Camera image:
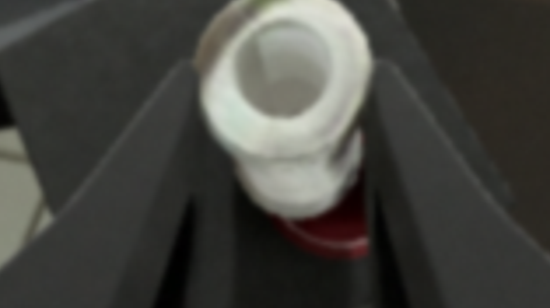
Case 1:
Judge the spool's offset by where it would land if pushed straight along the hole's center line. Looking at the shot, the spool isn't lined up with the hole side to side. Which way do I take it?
Right
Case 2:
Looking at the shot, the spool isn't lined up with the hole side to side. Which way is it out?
Left
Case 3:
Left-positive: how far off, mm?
7.3 mm
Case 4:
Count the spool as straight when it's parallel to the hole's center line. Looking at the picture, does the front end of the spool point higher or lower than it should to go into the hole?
lower
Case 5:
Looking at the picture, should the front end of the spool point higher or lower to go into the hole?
higher
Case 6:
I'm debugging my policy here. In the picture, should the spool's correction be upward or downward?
Downward
